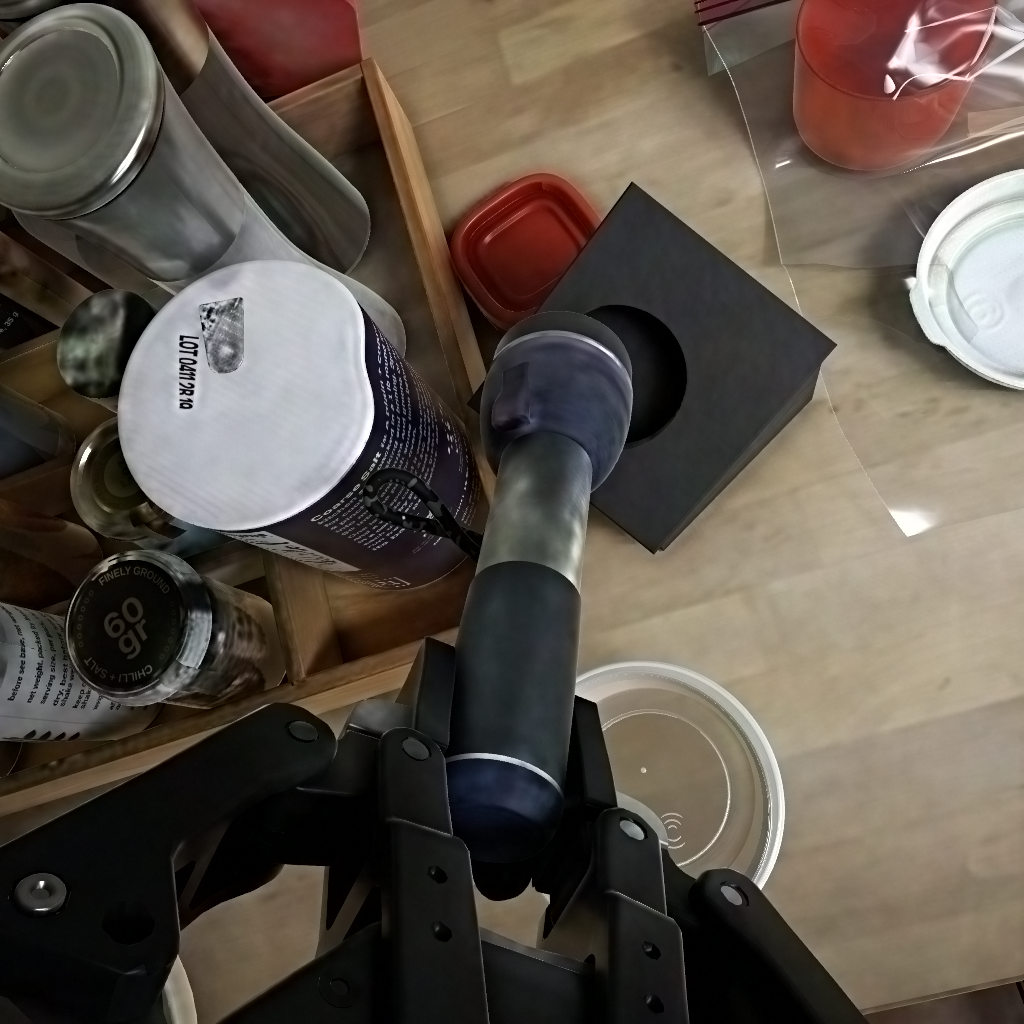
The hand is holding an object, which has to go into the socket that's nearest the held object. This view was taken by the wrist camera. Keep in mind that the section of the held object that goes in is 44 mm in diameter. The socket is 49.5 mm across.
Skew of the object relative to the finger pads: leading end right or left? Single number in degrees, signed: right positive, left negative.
-1
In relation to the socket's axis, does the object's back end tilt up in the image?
no
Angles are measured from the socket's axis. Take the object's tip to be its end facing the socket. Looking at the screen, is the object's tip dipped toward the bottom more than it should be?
No
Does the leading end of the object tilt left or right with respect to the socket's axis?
left
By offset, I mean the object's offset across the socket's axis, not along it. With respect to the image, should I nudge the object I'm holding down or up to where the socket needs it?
down
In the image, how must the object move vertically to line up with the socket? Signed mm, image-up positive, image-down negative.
-5.3 mm
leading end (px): (562, 372)
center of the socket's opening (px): (613, 378)
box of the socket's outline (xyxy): [543, 305, 686, 449]
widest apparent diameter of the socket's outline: 146 px
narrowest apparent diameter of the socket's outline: 142 px
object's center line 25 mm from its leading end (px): (553, 420)
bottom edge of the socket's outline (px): (611, 450)
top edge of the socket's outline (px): (615, 304)
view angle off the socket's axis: 7°
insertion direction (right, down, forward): [0.20, -0.22, 0.95]
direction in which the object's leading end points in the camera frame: [0.14, -0.67, 0.73]
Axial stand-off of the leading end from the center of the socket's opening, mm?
Hard to tell when looking along the axis: about 27 to 60 mm. A look from the side would settle it.
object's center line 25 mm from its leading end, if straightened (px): (548, 379)
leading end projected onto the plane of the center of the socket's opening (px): (579, 362)
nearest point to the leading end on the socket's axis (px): (600, 390)
